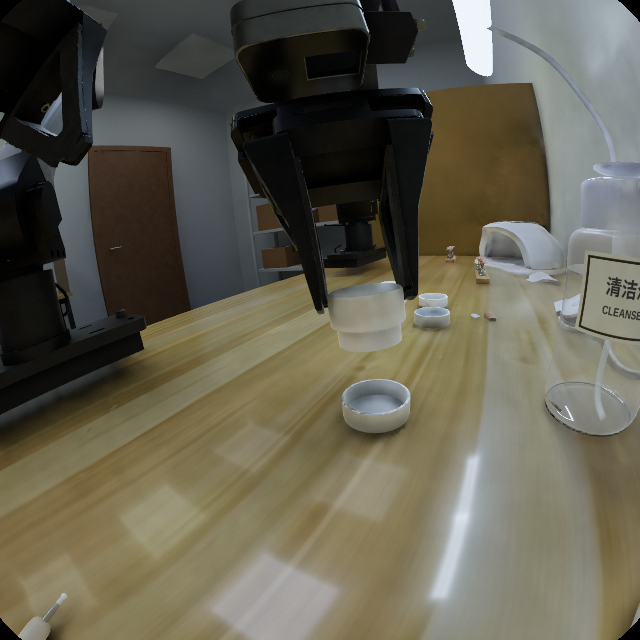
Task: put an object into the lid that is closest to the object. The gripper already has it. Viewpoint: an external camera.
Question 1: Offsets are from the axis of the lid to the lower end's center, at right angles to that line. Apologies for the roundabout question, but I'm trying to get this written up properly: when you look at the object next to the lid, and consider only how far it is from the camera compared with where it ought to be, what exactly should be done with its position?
Move it closer to the camera
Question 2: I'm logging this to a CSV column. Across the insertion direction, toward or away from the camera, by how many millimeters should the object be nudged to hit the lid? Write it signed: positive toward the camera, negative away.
2
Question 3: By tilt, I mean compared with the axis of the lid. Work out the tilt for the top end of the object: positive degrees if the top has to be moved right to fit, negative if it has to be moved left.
+3°
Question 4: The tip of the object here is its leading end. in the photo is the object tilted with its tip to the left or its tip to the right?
right
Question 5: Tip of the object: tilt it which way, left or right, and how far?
3° to the left
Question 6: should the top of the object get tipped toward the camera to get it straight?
yes
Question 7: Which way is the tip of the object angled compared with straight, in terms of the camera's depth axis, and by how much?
Toward the camera, 3°
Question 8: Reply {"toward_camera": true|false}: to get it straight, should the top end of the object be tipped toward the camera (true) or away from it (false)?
{"toward_camera": true}
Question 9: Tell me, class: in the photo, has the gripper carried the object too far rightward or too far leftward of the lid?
It has carried it too far leftward.
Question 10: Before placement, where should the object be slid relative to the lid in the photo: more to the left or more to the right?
It should be slid more to the right.
